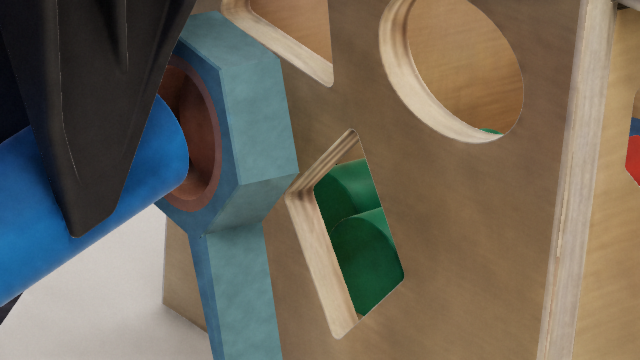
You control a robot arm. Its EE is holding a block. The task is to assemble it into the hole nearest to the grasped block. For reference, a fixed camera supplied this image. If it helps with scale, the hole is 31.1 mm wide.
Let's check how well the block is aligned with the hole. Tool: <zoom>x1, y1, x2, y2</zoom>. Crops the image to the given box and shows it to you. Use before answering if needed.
<zoom>0, 0, 320, 320</zoom>
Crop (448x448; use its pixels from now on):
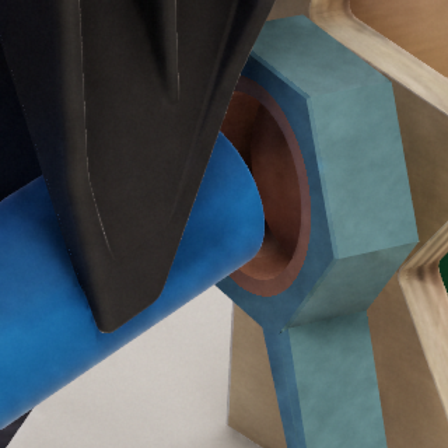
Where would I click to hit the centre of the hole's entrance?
(248, 185)
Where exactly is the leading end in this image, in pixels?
(201, 183)
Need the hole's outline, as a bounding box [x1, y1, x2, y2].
[197, 91, 301, 279]
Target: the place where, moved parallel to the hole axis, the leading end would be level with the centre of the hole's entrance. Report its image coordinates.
(246, 174)
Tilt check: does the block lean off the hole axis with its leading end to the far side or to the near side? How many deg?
far side, 4 degrees
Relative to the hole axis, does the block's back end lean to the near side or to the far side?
near side
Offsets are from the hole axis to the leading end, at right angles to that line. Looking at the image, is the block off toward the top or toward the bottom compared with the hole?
It's off toward the top of the image.
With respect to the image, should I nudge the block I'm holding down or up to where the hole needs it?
down
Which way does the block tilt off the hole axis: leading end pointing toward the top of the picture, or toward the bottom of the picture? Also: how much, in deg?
up, 18 degrees
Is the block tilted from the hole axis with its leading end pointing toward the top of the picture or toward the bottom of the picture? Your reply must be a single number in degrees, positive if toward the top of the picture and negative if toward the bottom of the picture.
+18
